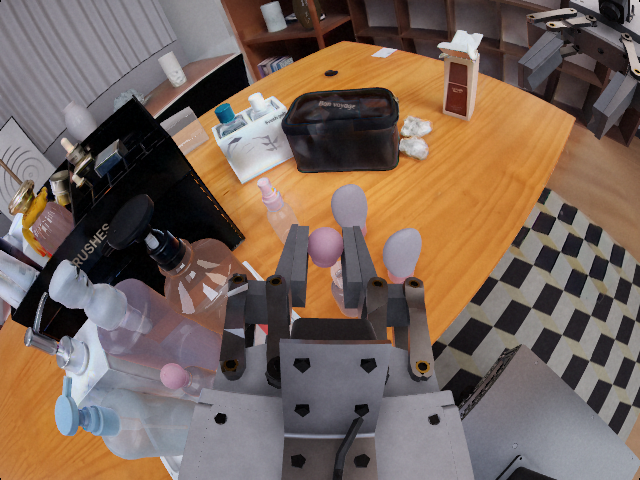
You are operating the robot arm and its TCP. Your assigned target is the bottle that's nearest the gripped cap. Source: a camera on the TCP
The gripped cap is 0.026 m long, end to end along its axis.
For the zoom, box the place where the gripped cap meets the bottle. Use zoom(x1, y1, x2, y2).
zoom(260, 210, 370, 320)
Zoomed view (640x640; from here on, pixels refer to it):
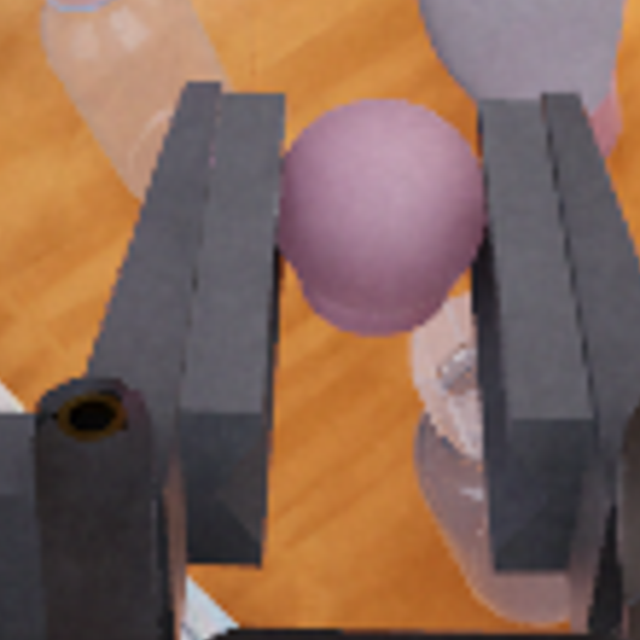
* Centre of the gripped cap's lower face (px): (375, 274)
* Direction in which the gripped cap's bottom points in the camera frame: [-0.03, 0.66, 0.75]
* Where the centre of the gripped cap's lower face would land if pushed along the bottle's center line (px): (428, 395)
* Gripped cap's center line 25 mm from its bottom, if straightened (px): (328, 165)
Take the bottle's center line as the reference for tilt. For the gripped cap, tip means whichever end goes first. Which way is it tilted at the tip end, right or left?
left
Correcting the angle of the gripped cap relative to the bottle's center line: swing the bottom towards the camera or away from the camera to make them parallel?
Away
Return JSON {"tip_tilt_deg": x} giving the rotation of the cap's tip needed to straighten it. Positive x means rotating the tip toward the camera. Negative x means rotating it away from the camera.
{"tip_tilt_deg": -4}
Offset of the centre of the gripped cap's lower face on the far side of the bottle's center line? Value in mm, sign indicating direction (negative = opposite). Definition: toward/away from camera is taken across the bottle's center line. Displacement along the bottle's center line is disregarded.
-5.1
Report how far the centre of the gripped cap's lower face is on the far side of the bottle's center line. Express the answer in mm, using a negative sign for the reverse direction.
-5.1
